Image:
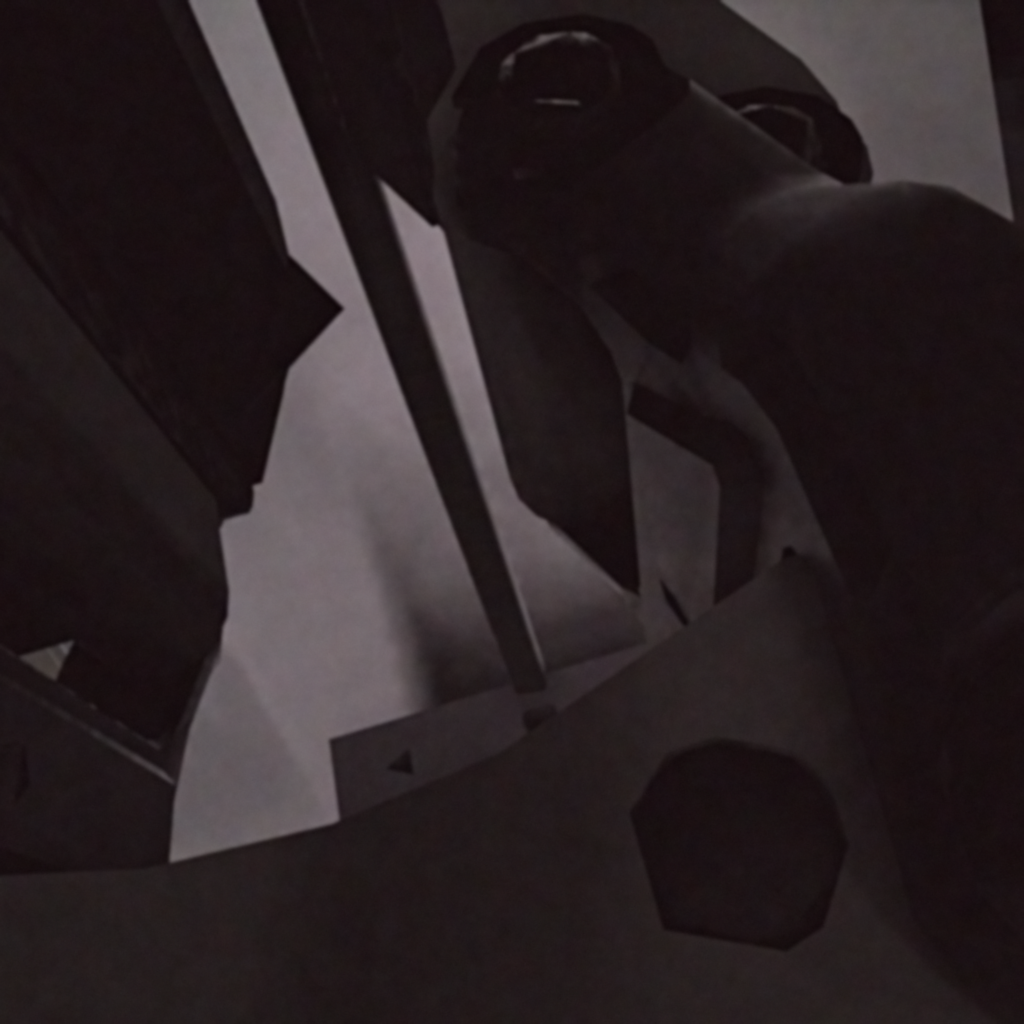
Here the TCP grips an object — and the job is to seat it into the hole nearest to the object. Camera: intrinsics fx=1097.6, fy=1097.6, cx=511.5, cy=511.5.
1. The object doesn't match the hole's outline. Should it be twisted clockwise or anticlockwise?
anticlockwise

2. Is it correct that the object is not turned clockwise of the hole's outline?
No

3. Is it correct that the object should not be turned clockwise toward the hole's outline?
Yes
